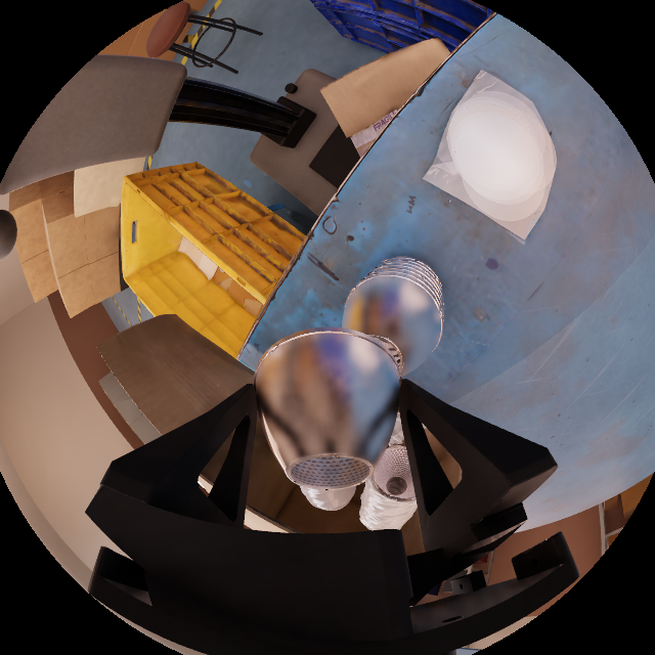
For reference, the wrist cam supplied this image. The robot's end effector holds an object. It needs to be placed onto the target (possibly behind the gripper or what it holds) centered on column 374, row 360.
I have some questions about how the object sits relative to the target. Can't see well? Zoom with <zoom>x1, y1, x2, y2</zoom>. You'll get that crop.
<zoom>200, 240, 460, 500</zoom>
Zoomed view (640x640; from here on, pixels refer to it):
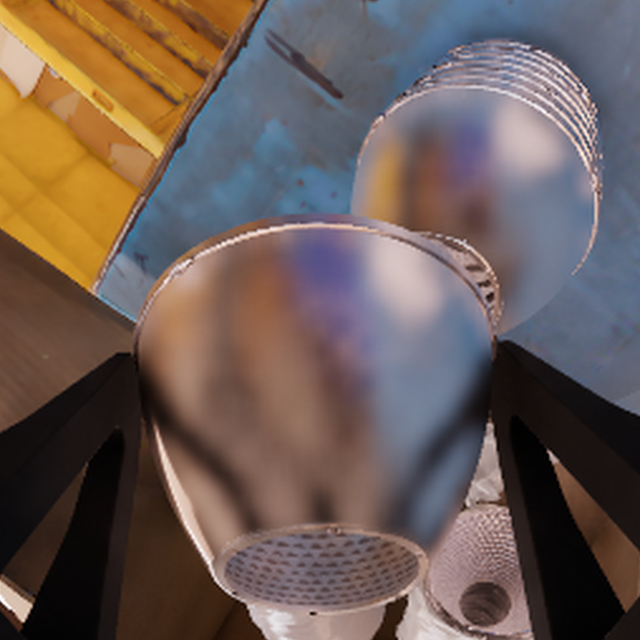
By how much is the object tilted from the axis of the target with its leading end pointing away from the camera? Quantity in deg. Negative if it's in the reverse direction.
10
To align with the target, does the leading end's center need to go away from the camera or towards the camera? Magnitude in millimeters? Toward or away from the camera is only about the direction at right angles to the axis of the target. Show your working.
Leading end at (315, 368), target at (431, 294)
Gap along the axis ≈ 28.4 mm
Pushed straight on, it lands at (367, 287)
Its miss has a component of 25.3 px away from the camera
Scale that way ≈ 3.38 px/mm
Offset = 25.3 / 3.38 = 7.5 mm
=> Towards, 7.5 mm
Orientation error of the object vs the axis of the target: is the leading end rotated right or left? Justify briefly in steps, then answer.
Leading end at (315, 368)
30 mm back along its center line: (319, 496)
If it were straight, that would be at (238, 482)
The difference has a component of 76.5 px right
At about 6.11 px/mm, that's 76.5 / 6.11 = 12.5 mm
Its rear end leans asin(12.5 / 30) = 25° that way, so its leading end points left
=> Left
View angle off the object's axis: 45°
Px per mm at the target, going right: 4.5
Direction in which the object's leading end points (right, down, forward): [-0.02, -0.51, 0.86]
